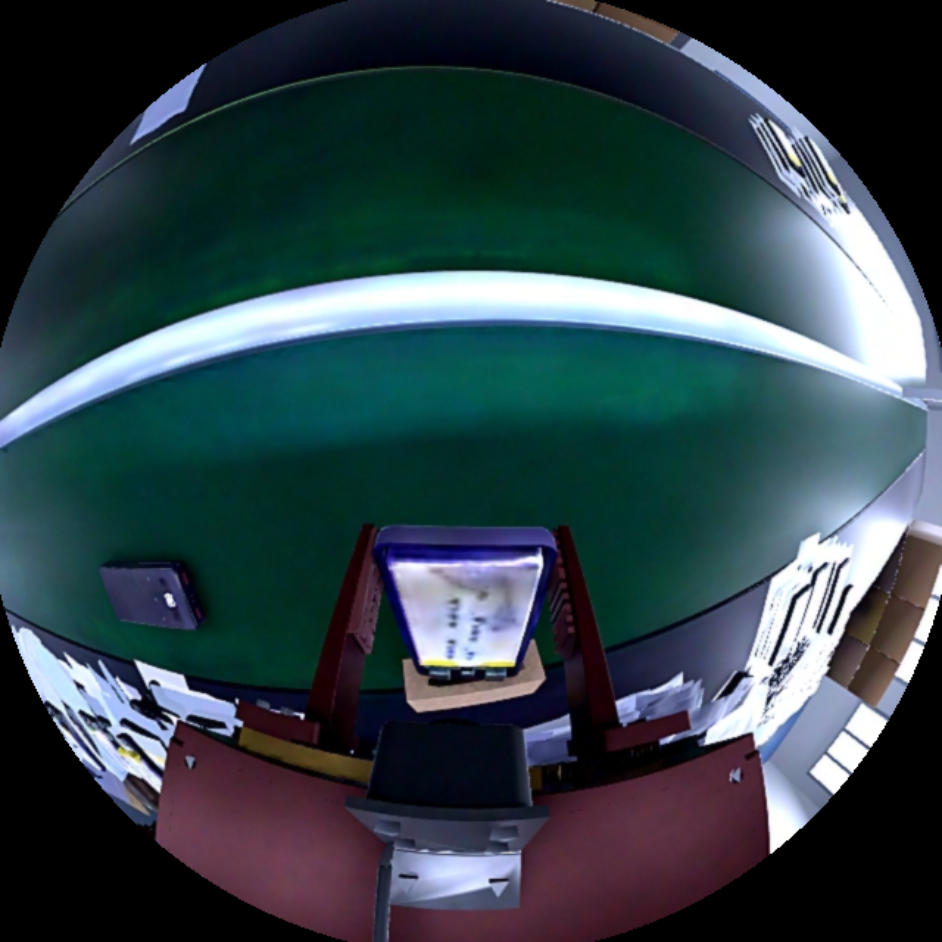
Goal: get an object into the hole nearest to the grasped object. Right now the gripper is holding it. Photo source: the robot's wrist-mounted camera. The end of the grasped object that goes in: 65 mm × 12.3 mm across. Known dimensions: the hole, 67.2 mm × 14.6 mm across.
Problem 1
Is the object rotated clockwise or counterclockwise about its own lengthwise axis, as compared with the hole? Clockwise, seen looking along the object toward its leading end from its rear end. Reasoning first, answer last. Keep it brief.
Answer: Across its leading end, its midline runs from [423, 671] to [511, 672]
Matched to the hole, that would run from [423, 678] to [510, 665]
So it's rolled about 11° clockwise
Answer: Clockwise
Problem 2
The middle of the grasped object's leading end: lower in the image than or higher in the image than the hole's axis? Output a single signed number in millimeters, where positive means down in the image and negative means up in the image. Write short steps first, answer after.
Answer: Leading end at [467, 673], hole at [474, 671]
Gap along the axis ≈ 0.4 mm
Pushed straight in, it lands at [467, 673]
Its miss has a component of 1.6 px down in the image
Scale that way ≈ 1.37 px/mm
Offset = 1.6 / 1.37 = 1.2 mm
Answer: 1.2
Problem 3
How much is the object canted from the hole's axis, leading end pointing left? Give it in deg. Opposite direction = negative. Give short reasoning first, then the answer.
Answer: Leading end at [467, 673]
50 mm back along its center line: [466, 644]
If it were straight, that would be at [467, 650]
The difference has a component of 0.9 px left
At about 1.86 px/mm, that's 0.9 / 1.86 = 0.5 mm
Its rear end leans asin(0.5 / 50) = 1° that way, so its leading end points right
Answer: -1
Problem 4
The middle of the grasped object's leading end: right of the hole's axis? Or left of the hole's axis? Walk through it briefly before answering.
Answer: Leading end at [467, 673], hole at [474, 671]
Gap along the axis ≈ 0.4 mm
Pushed straight in, it lands at [467, 673]
Its miss has a component of 7.0 px left
Scale that way ≈ 1.51 px/mm
Offset = 7.0 / 1.51 = 4.6 mm
Answer: Left
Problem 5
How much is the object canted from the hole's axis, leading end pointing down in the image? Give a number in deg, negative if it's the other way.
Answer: 4
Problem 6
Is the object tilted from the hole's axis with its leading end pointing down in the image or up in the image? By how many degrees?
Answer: Down, 4 degrees
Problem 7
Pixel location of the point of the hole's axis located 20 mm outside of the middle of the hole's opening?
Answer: [475, 663]
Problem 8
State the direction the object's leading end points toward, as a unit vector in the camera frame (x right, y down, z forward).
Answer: [0.00, 0.80, 0.60]
